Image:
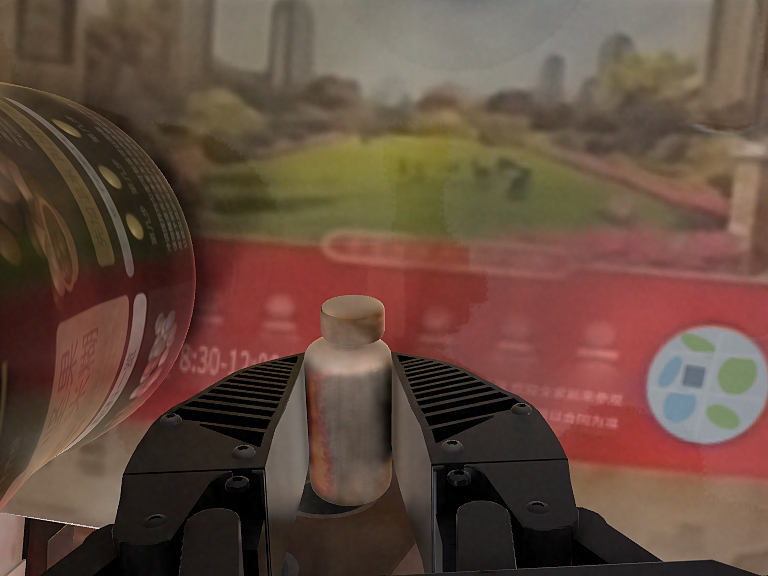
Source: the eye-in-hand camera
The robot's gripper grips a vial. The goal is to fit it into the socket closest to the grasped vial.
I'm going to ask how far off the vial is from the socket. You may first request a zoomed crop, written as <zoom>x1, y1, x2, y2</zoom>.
<zoom>200, 166, 610, 576</zoom>
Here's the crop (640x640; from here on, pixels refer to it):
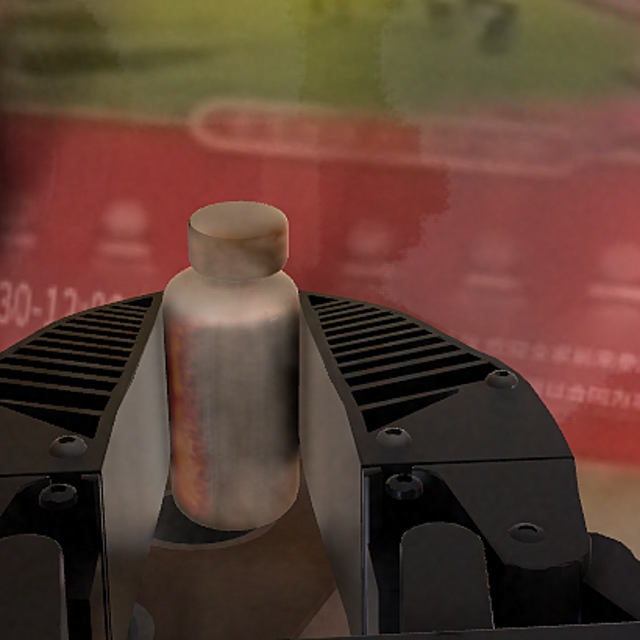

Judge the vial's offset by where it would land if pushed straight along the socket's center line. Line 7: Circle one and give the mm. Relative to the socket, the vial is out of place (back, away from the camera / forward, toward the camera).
Forward, toward the camera, 5.2 mm

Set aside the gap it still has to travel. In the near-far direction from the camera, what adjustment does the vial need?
Move it farther from the camera.
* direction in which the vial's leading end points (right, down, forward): [0.00, 0.93, 0.37]
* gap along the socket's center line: 5.6 mm
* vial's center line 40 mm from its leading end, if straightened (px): [231, 252]
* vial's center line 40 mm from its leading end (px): [231, 273]
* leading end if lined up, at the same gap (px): [200, 483]
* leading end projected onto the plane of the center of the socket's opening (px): [236, 527]

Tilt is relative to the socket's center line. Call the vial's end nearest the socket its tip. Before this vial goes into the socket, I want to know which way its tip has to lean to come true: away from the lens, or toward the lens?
Toward the lens

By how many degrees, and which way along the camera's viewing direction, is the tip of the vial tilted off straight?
14° away from the camera
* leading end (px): [235, 494]
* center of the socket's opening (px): [201, 515]
